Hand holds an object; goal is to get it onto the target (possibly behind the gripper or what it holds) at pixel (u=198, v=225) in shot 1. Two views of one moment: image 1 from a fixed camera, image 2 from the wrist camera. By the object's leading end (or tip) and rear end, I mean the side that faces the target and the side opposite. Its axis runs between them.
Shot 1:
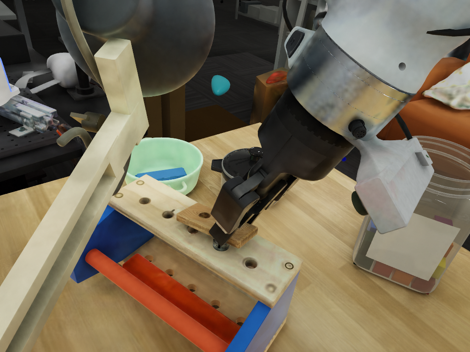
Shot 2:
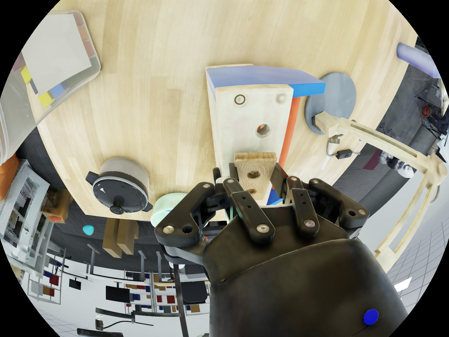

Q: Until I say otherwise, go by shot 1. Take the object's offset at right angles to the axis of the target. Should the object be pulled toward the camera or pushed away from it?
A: pushed

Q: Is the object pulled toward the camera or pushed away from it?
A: pulled

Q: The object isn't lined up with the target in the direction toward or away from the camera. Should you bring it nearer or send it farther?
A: Farther

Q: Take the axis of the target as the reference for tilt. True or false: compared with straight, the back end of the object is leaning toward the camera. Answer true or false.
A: false

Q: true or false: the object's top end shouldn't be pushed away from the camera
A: true

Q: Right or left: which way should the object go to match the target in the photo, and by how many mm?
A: Left, 21.0 mm

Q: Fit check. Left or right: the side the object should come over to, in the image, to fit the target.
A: Left
